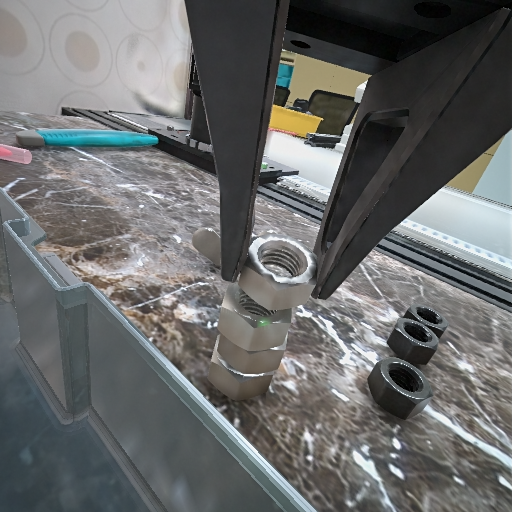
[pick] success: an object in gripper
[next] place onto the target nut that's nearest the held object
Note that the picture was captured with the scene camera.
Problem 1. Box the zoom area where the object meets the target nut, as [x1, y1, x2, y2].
[180, 210, 360, 390]
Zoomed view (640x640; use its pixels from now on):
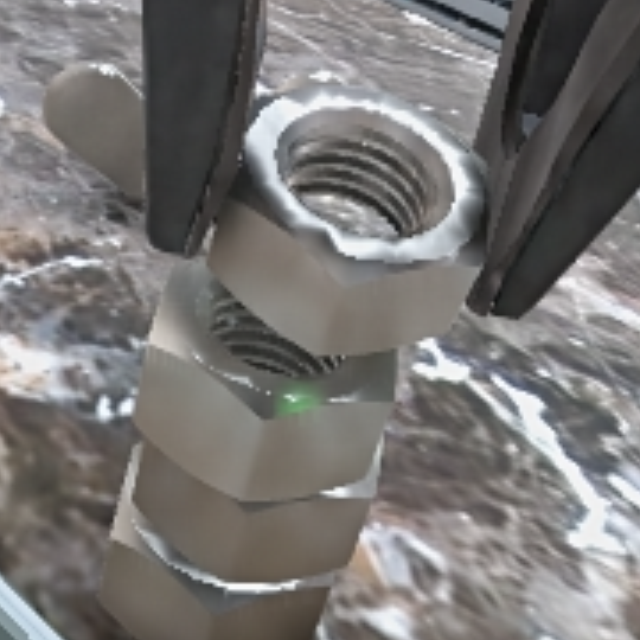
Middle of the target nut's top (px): (281, 318)
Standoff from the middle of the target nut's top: 5.7 mm
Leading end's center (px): (333, 256)
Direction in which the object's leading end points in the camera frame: [-0.21, 0.71, 0.68]

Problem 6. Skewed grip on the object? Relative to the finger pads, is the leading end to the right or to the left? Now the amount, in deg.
Right, 1°

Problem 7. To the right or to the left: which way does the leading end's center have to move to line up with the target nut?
Left

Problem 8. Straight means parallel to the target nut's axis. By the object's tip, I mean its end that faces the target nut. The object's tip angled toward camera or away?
away

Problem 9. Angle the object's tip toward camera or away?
toward

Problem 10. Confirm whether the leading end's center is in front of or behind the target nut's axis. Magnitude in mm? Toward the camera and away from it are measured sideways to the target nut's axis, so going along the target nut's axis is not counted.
Behind, 4.6 mm

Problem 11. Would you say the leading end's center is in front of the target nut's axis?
No
